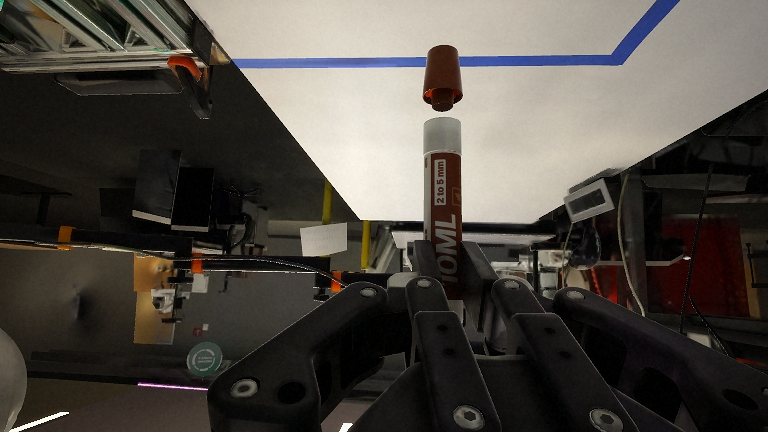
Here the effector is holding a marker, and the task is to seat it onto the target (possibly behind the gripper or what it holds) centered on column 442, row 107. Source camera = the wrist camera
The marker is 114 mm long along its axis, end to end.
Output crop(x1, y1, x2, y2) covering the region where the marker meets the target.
crop(370, 80, 510, 220)
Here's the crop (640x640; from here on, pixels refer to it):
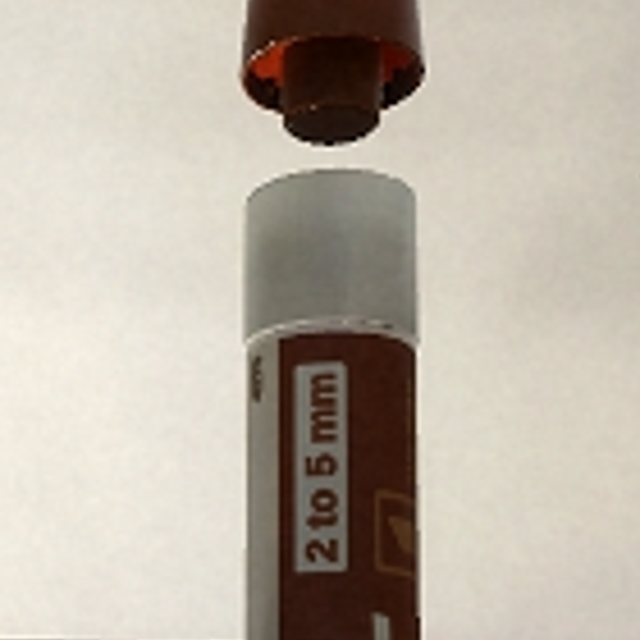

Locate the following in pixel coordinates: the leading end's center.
(329, 202)

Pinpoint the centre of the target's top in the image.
(331, 127)

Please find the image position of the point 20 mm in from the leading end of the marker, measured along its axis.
(330, 387)

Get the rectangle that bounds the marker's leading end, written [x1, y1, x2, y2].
[244, 166, 417, 234]

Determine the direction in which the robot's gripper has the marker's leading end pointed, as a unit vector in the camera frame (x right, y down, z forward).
[0.02, -0.99, 0.17]

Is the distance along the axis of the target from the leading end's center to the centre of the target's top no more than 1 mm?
no

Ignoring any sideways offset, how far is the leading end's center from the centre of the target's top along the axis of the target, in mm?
6.8 mm

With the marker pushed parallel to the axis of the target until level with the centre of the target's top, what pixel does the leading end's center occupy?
(330, 141)

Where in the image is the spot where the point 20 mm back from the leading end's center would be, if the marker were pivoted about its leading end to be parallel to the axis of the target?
(329, 386)

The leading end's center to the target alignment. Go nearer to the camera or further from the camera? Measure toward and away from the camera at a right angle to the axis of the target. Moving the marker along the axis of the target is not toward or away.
nearer

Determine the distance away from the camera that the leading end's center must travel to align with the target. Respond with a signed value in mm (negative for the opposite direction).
-3.3
